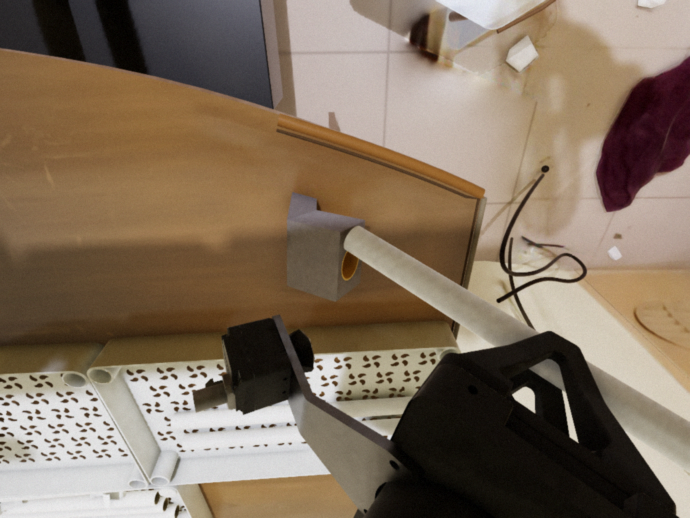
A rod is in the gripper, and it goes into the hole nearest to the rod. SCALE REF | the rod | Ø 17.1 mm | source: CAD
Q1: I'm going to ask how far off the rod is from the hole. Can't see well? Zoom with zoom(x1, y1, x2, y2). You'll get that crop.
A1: zoom(320, 170, 460, 310)
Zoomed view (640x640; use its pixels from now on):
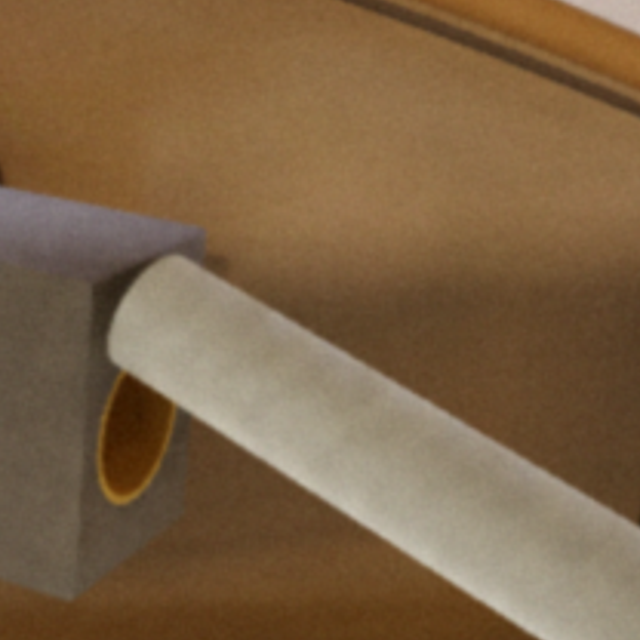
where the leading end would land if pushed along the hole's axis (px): [125, 305]
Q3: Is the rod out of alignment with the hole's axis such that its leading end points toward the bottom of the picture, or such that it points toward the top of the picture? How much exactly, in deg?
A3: 17° up
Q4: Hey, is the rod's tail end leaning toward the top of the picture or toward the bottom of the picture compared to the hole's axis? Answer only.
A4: down
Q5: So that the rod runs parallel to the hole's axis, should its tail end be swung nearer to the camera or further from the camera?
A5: further
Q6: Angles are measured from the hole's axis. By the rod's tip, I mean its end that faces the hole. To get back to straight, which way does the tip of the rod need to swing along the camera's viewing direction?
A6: Toward the camera
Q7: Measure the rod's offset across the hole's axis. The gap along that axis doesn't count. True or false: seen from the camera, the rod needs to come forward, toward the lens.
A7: False
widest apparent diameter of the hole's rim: 150 px
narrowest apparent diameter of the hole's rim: 63 px
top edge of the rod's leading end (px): [181, 255]
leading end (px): [150, 311]
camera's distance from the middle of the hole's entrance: 23.2 cm
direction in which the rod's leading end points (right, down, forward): [-0.74, -0.49, 0.45]
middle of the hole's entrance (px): [138, 424]
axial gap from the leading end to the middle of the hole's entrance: 4 mm
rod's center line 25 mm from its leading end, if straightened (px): [321, 351]
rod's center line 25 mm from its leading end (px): [296, 402]
